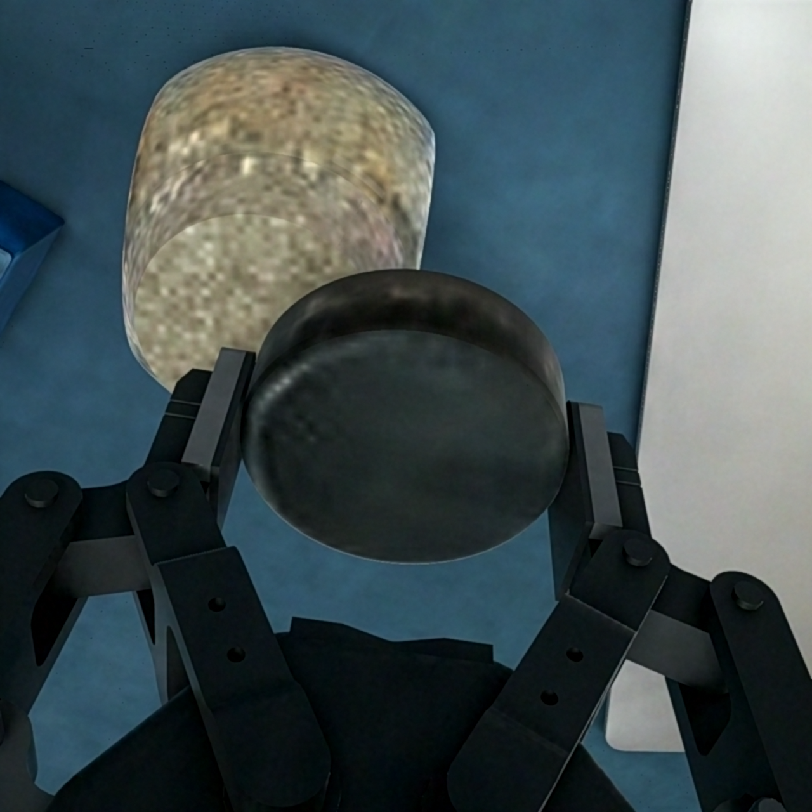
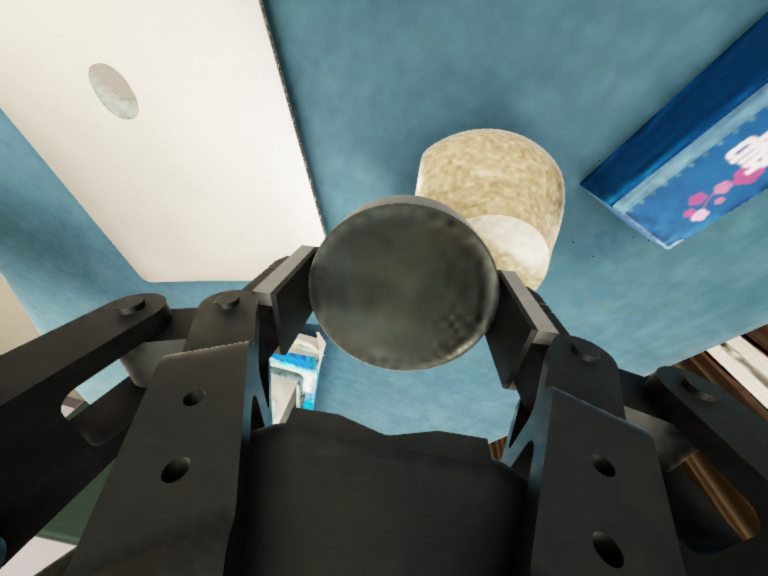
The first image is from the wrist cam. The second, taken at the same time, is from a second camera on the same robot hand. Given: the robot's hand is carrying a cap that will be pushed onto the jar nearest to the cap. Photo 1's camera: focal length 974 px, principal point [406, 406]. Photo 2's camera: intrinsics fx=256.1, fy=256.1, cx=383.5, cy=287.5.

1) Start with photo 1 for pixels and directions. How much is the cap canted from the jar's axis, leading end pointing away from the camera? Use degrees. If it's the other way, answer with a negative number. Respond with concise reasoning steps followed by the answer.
Leading end at [408, 398]
10 mm back along its center line: [405, 429]
If it were straight, that would be at [407, 423]
The difference has a component of 7.3 px further from the camera
At about 4.15 px/mm, that's 7.3 / 4.15 = 1.8 mm
Its back end leans asin(1.8 / 10) = 10° that way, so its leading end points nearer to the camera
Final answer: -10
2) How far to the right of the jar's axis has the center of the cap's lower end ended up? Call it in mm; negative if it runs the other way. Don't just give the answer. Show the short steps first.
Leading end at [408, 398], jar at [256, 329]
Gap along the axis ≈ 16.5 mm
Pushed straight on, it lands at [409, 360]
Its miss has a component of 156.1 px to the right
Scale that way ≈ 4.46 px/mm
Offset = 156.1 / 4.46 = 35.0 mm
Final answer: 35.0
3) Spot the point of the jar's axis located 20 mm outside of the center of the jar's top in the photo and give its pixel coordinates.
[241, 373]
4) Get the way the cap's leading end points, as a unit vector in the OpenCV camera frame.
[0.06, -0.66, 0.75]
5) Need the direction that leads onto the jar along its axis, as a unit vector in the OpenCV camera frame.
[0.02, -0.52, 0.85]
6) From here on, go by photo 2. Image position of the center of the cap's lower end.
[402, 279]
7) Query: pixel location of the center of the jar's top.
[481, 272]
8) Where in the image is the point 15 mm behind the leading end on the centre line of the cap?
[400, 297]
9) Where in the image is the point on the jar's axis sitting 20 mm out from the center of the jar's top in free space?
[489, 300]
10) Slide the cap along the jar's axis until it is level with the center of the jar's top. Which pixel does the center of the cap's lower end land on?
[405, 258]
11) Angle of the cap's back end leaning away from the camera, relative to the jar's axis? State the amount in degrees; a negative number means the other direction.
-10
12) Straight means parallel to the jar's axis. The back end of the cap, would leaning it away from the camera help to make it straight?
Yes
